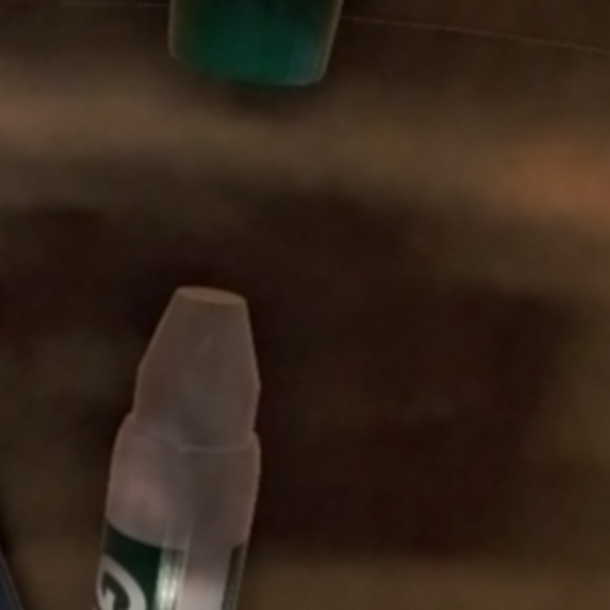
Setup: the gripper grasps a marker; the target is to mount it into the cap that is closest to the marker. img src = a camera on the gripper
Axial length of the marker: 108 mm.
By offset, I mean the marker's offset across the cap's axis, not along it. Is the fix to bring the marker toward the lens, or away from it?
Toward the lens, 3 mm.

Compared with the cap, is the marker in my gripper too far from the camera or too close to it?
It's too far from the camera.

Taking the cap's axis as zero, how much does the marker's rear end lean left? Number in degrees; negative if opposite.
-1.4

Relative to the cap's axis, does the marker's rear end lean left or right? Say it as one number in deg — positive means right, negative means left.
1.4

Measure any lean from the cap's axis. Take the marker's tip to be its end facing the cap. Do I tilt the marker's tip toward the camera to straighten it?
Yes.

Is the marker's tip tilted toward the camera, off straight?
No.

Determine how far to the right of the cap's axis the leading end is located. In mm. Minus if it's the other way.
0
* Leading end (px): (210, 295)
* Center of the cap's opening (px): (246, 62)
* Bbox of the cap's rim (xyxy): [176, 44, 315, 83]
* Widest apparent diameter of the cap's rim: 141 px
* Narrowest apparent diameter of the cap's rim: 30 px
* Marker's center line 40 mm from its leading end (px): (164, 602)
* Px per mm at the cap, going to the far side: 2.1

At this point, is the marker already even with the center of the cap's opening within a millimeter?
No
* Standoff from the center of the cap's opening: 29 mm
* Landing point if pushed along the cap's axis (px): (247, 57)
